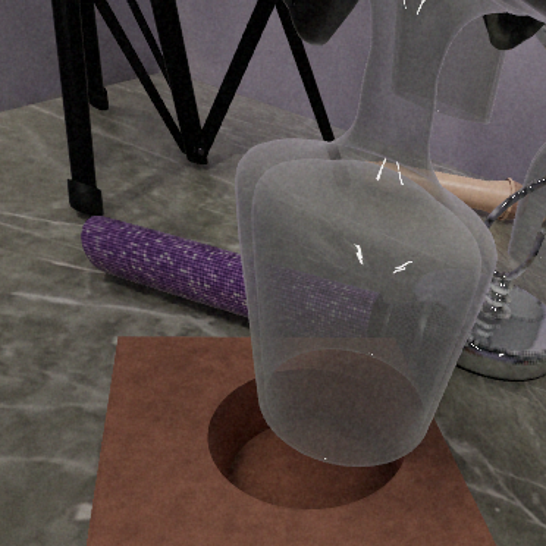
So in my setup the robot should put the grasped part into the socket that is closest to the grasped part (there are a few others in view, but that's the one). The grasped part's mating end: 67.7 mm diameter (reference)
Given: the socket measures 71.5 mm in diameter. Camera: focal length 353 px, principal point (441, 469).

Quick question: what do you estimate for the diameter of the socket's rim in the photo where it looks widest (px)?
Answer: 200 px
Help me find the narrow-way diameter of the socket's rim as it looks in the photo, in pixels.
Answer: 140 px
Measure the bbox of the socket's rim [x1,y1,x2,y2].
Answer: [207, 368, 407, 509]
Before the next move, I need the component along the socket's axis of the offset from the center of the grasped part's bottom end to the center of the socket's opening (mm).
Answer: 3.6 mm
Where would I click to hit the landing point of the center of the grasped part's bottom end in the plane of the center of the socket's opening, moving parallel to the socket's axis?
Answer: (350, 406)
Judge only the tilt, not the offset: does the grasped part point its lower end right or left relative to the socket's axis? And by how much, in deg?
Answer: left, 3°
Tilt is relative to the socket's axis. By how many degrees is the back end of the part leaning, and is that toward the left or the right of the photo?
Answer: 3°, toward the right.
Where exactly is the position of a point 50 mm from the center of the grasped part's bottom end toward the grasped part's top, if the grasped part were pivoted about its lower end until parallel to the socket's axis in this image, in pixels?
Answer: (360, 278)
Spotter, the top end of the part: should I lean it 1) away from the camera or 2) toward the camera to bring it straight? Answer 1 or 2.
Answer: 1
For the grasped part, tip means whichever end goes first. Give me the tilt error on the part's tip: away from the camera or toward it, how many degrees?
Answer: Away from the camera, 2°
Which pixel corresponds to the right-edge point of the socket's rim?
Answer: (407, 434)
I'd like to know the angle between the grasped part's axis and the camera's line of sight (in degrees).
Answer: 46°
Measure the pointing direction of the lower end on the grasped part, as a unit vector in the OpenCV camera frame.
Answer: [-0.31, 0.57, 0.76]
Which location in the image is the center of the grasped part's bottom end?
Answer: (350, 400)
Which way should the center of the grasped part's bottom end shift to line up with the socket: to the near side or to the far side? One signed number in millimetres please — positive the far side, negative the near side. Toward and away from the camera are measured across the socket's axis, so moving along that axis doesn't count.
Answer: -13.6
